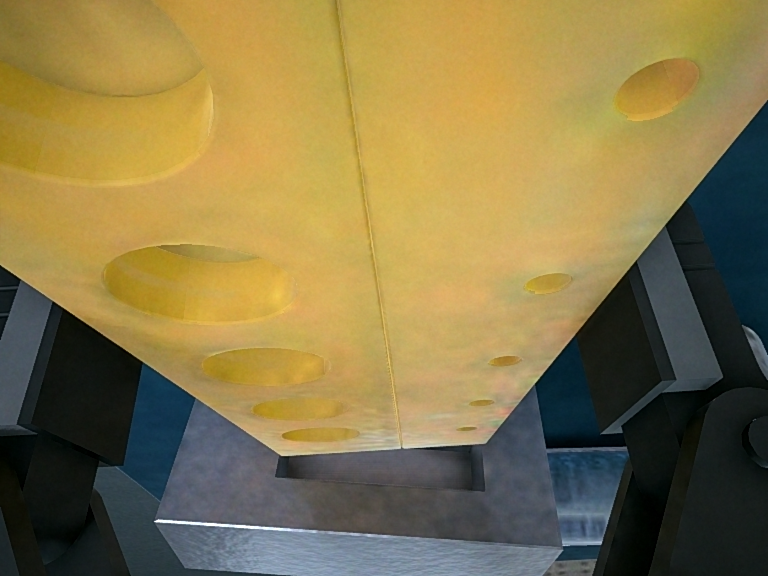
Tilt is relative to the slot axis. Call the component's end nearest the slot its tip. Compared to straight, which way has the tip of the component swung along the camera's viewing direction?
Away from the camera

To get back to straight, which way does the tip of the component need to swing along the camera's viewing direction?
Toward the camera

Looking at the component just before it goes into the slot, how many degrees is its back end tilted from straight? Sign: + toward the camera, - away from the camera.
+19.2°

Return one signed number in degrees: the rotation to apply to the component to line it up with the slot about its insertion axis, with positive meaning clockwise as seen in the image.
5.8

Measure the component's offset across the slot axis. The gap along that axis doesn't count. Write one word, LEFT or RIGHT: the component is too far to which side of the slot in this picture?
LEFT

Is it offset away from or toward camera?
Away

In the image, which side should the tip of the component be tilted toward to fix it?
Left

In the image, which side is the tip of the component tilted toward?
Right

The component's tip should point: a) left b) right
a
